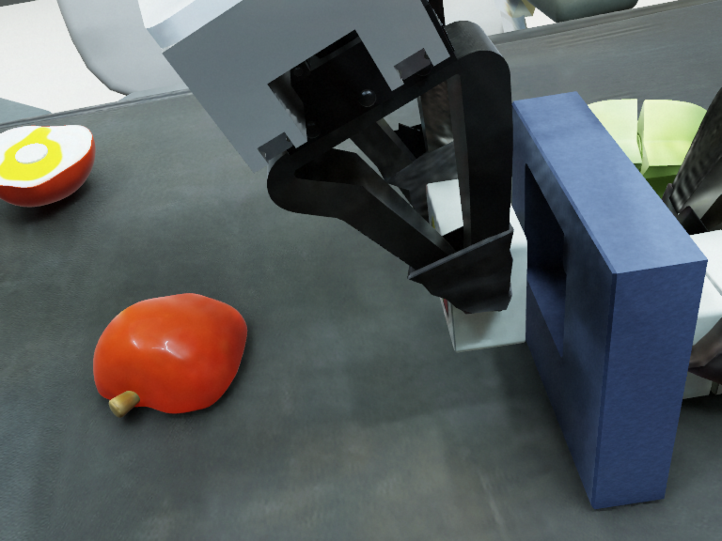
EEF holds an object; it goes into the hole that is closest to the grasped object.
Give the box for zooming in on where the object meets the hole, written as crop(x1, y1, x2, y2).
crop(330, 150, 670, 490)
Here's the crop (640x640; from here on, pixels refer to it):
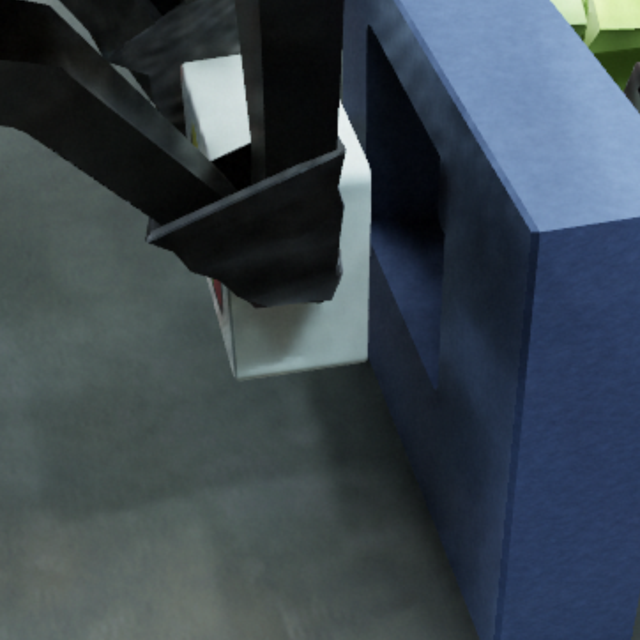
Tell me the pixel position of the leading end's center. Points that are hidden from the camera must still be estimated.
[340, 200]
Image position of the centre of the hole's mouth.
[401, 204]
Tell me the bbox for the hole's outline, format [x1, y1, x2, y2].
[365, 19, 448, 396]
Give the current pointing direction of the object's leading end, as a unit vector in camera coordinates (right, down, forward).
[0.99, -0.14, 0.00]
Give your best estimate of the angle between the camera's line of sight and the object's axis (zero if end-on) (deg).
79 deg
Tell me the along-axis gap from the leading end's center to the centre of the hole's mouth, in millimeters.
10 mm
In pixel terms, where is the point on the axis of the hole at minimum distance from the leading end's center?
[339, 213]
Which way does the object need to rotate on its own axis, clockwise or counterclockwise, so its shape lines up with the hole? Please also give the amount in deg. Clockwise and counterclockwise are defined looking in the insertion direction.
clockwise, 1 deg
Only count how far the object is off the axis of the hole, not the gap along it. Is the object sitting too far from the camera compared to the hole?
No
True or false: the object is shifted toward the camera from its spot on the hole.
True
